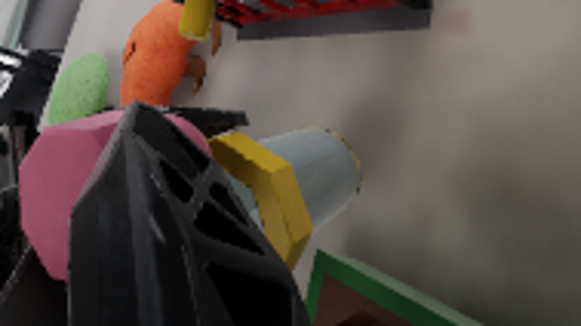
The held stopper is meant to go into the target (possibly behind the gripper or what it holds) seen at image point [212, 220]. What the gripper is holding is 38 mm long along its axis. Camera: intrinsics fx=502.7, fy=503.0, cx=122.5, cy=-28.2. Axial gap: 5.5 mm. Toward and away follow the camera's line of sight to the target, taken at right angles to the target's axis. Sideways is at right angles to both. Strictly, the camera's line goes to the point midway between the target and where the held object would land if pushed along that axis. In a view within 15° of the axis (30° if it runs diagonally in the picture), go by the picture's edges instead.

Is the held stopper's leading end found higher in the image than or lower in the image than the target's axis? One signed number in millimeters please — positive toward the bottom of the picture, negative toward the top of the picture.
-15.1
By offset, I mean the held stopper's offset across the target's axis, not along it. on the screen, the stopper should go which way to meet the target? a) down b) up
a
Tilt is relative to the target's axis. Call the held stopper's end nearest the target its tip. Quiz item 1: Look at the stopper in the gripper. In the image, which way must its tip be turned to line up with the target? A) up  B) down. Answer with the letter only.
B
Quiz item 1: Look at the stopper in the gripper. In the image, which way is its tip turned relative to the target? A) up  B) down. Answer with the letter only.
A
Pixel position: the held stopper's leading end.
(178, 158)
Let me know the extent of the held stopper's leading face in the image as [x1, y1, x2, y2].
[145, 115, 216, 202]
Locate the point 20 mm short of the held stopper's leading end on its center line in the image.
(127, 180)
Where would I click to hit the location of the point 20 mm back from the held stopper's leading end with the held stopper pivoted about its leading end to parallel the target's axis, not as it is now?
(128, 171)
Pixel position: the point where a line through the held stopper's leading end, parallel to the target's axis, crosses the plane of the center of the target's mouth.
(190, 155)
